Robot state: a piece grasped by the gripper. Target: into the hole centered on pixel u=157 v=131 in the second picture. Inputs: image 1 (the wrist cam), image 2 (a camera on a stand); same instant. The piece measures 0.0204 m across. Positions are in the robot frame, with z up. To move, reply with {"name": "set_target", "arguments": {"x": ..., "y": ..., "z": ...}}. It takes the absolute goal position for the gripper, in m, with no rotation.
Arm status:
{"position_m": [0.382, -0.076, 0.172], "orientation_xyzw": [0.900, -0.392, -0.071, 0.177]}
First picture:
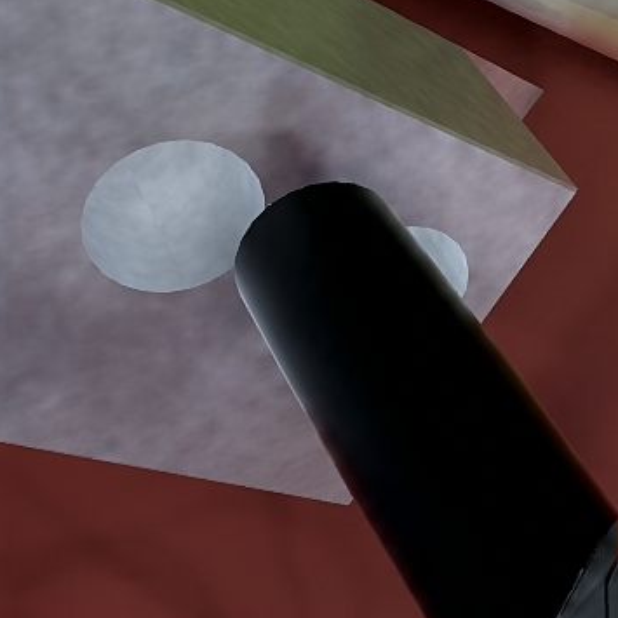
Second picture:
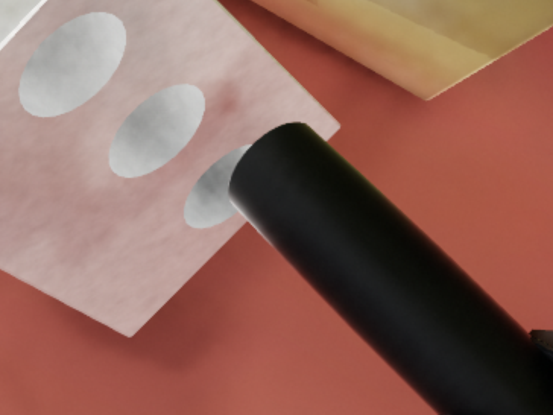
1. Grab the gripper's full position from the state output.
[0.382, -0.076, 0.172]
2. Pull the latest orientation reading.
[0.900, -0.392, -0.071, 0.177]
